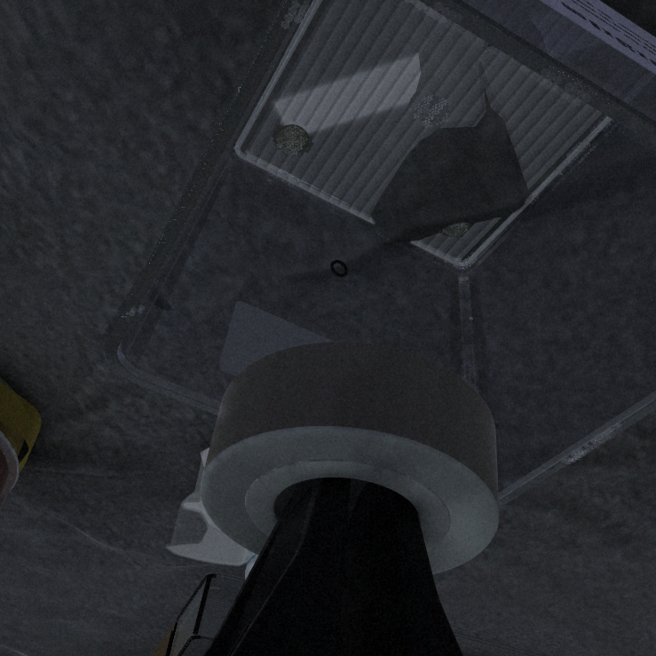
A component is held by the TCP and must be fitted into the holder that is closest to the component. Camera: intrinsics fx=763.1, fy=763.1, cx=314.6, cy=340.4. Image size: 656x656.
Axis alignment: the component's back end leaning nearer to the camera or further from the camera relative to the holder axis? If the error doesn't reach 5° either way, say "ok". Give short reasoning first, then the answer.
Leading end at [355, 431]
10 mm back along its center line: [350, 475]
If it were straight, that would be at [352, 475]
The difference has a component of 0.1 px further from the camera
At about 2.88 px/mm, that's 0.1 / 2.88 = 0.0 mm
Its back end leans asin(0.0 / 10) = 0° that way
Answer: ok

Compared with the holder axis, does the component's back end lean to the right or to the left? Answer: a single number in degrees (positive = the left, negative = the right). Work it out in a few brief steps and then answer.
Leading end at [355, 431]
10 mm back along its center line: [350, 475]
If it were straight, that would be at [352, 475]
The difference has a component of 1.3 px to the left
At about 5.35 px/mm, that's 1.3 / 5.35 = 0.2 mm
Its back end leans asin(0.2 / 10) = 1° that way, so its leading end points to the right
Answer: 1

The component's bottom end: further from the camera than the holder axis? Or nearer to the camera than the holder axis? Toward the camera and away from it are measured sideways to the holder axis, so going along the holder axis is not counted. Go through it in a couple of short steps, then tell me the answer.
Leading end at [355, 431], holder at [432, 325]
Gap along the axis ≈ 9.8 mm
Pushed straight in, it lands at [358, 392]
Its miss has a component of 70.4 px further from the camera
Scale that way ≈ 3.37 px/mm
Offset = 70.4 / 3.37 = 20.9 mm
Answer: Further

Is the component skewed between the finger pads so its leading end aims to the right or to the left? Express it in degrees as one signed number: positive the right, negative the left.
-2
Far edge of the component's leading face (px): [356, 501]
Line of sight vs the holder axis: 47°
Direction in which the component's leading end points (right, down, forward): [0.12, -0.74, 0.66]
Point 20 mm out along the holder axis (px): [433, 413]
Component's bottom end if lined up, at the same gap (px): [433, 366]
